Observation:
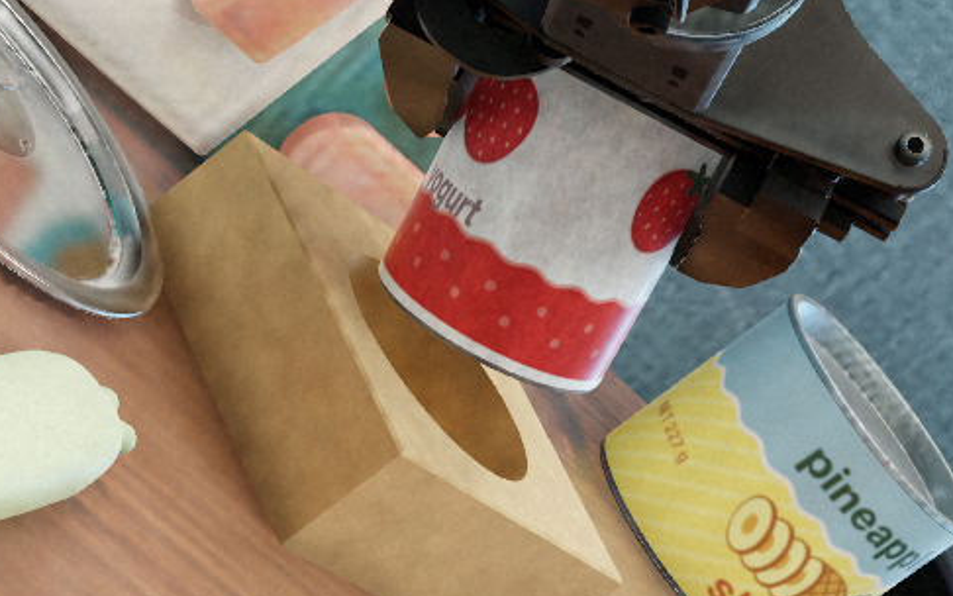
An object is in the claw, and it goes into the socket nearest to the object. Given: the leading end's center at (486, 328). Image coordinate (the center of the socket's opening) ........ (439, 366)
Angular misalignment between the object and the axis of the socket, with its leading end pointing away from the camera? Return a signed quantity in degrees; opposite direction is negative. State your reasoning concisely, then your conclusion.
If it were straight, the object would be seen about 76° from end-on
It's seen about 74° from end-on
Its back end leans 76 - 74 = 2° nearer to the camera, so its leading end points further from the camera
=> 2

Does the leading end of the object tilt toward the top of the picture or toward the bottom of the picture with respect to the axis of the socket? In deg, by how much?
down, 23°
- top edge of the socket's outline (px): (355, 255)
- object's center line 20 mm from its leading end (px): (539, 232)
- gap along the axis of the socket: 11.4 mm
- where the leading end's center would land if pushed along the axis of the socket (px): (436, 365)
